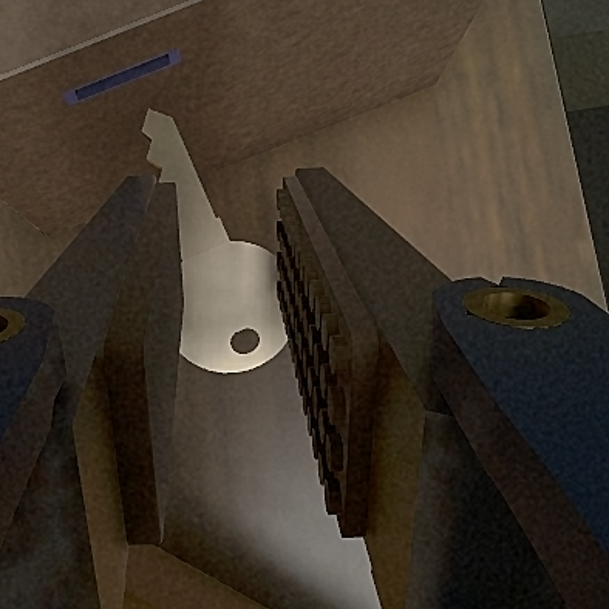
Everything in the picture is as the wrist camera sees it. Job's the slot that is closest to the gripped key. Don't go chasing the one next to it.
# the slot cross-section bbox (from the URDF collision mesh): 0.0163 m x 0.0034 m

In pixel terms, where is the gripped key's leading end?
(150, 110)

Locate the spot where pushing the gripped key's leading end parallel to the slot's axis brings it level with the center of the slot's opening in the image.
(138, 80)

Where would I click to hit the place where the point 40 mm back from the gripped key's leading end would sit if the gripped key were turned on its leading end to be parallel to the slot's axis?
(238, 335)

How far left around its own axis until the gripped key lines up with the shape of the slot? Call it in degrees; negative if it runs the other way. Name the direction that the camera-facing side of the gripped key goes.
1

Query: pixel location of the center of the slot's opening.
(122, 77)

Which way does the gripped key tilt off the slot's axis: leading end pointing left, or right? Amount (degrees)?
left, 1°

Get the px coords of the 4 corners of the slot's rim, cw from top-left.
(72, 91), (168, 53), (170, 64), (78, 100)

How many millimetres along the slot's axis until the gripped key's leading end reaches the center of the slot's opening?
5.6 mm

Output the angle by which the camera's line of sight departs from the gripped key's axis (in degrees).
69°

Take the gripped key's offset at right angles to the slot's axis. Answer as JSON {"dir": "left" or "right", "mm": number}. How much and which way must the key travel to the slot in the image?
{"dir": "left", "mm": 2.3}

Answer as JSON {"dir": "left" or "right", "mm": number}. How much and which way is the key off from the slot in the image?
{"dir": "right", "mm": 2.3}

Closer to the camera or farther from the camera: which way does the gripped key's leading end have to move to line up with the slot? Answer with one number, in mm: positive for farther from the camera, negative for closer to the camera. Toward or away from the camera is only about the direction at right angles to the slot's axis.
-2.8

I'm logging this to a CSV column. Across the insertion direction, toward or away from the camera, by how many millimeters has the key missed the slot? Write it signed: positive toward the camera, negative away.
-2.8

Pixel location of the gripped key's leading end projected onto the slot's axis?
(134, 107)

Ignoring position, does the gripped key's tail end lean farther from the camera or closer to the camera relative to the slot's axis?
farther

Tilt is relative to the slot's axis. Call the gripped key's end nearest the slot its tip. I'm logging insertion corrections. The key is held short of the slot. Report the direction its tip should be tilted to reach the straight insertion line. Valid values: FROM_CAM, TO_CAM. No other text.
FROM_CAM

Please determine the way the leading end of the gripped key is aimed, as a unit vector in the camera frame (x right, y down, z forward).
[-0.37, -0.93, 0.06]
